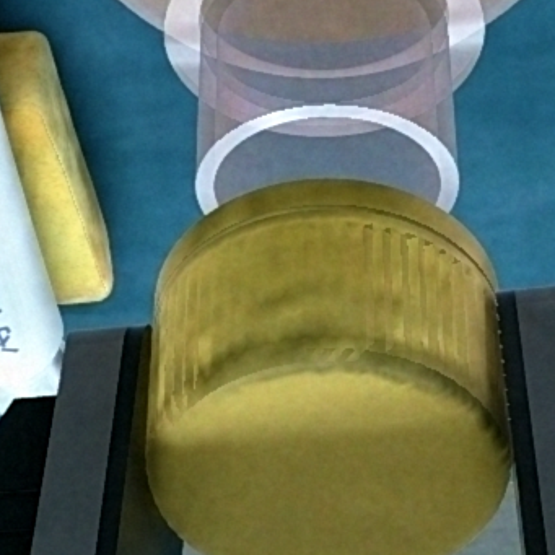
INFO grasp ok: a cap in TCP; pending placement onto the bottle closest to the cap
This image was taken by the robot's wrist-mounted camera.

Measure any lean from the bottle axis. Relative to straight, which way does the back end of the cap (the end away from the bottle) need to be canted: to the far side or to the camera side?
Far side
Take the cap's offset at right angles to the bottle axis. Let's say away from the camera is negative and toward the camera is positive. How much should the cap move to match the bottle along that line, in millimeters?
-5 mm
